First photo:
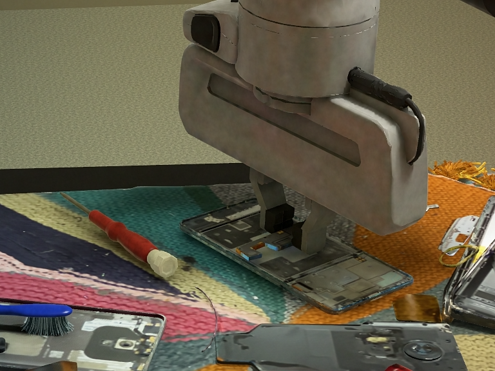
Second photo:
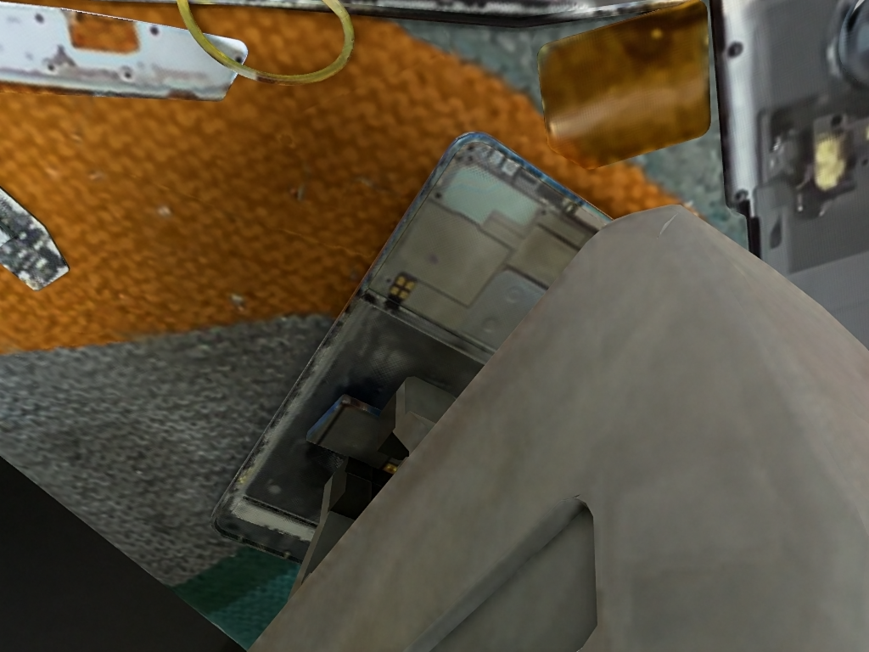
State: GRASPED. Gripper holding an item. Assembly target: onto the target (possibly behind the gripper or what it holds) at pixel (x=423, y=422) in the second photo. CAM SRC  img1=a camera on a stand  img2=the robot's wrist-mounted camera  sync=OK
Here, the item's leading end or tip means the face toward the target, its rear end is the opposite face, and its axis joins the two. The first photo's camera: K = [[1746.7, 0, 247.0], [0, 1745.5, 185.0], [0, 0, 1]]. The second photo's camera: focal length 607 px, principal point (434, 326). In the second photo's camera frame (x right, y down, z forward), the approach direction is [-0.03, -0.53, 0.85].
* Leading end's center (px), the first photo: (279, 242)
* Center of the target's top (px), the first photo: (293, 249)
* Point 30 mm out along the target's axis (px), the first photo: (296, 208)
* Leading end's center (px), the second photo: (422, 456)
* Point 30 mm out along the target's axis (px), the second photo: (425, 502)
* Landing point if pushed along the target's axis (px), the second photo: (422, 448)
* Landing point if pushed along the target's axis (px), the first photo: (278, 246)

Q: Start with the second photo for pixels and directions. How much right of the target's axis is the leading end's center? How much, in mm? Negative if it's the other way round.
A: -0.5

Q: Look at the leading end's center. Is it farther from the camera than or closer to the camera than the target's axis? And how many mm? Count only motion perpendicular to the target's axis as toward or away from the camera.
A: Farther, 10.2 mm

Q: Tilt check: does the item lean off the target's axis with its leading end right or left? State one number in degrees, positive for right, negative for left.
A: -1

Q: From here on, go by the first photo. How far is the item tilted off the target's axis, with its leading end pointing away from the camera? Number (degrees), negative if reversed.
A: 1

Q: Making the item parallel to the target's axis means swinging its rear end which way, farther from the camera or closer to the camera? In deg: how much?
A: Farther, 1°
